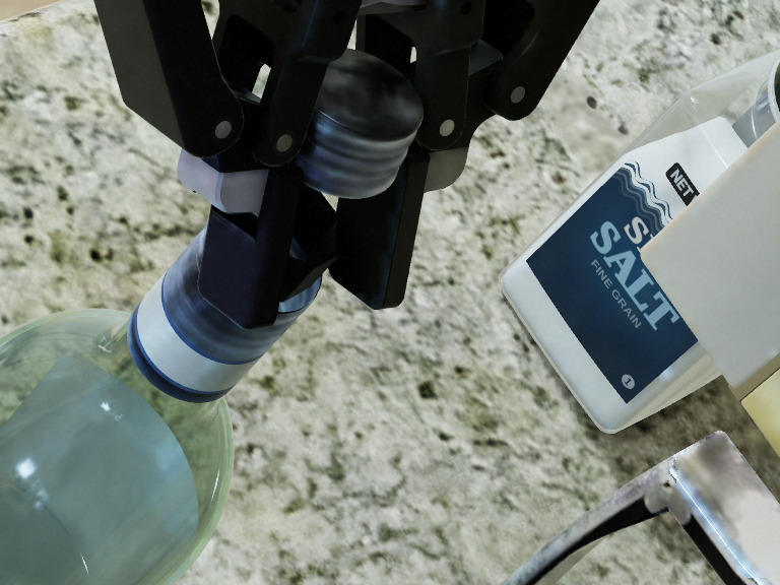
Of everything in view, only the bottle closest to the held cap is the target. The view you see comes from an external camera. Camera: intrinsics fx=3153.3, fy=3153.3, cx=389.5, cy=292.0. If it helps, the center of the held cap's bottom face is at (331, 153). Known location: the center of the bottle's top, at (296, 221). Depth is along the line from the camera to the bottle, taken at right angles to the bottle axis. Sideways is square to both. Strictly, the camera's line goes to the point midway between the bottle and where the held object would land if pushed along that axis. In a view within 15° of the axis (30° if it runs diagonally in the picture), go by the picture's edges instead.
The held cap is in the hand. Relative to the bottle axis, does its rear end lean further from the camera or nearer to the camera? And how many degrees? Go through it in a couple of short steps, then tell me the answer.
If it were straight, the held cap would be seen about 45° from end-on
It's seen about 54° from end-on
Its rear end leans 54 - 45 = 9° further from the camera, so its leading end points nearer to the camera
Answer: Further, 9 degrees

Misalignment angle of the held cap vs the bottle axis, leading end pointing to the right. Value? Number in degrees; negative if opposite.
+14

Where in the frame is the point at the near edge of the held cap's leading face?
(300, 183)

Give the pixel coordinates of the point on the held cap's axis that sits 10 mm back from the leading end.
(346, 118)

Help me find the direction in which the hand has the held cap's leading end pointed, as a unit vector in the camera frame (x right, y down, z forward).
[-0.35, 0.71, 0.61]

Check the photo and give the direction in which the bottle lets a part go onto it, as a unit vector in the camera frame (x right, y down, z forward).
[-0.48, 0.50, 0.72]

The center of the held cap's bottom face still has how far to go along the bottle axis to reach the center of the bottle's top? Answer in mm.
24.5 mm
